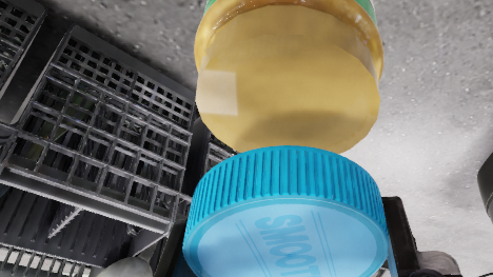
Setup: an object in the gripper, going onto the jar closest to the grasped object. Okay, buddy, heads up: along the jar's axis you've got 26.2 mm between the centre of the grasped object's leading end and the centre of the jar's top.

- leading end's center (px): (289, 211)
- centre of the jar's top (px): (289, 110)
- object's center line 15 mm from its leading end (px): (289, 244)
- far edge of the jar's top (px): (288, 164)
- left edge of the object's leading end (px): (193, 210)
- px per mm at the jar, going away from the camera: 1.9
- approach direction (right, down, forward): [-0.04, -0.82, 0.57]
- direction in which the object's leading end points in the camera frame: [-0.07, -0.75, 0.66]
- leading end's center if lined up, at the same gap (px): (287, 168)
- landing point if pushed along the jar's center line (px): (290, 156)
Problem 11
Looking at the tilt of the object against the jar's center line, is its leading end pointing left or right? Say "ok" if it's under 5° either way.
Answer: ok
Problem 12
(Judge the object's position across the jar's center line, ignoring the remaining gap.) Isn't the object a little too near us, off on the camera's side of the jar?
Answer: No
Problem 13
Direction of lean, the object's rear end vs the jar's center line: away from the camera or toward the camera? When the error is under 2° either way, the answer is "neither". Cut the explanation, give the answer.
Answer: toward
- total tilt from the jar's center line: 7°
